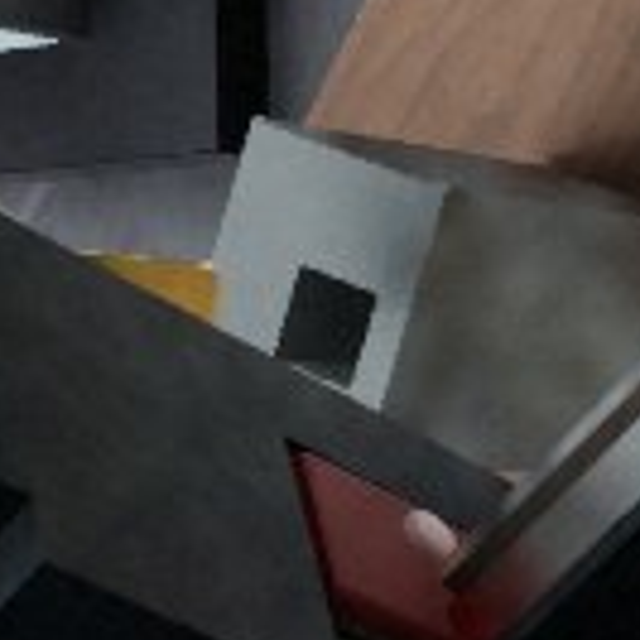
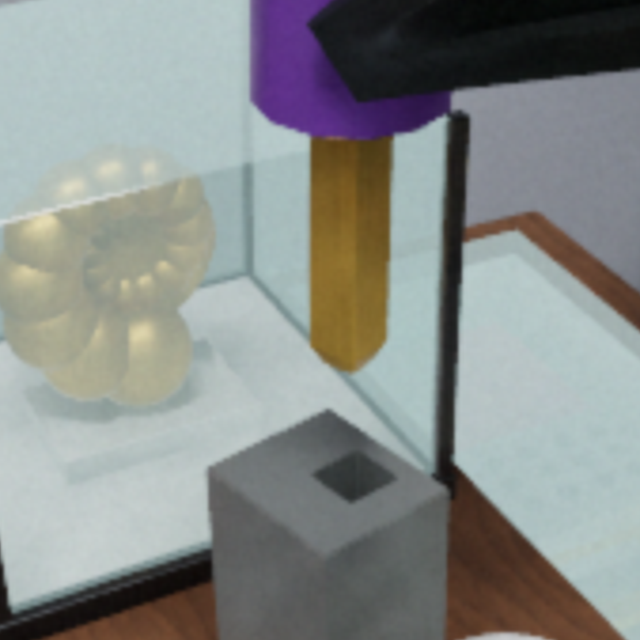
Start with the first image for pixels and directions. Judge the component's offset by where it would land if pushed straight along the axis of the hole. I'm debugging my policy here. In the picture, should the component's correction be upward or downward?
Downward
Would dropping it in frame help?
Yes
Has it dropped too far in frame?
No
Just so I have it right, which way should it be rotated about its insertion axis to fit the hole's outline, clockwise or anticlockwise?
Clockwise
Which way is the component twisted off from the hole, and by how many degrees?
Counterclockwise, 13°
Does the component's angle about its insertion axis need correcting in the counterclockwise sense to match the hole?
No.
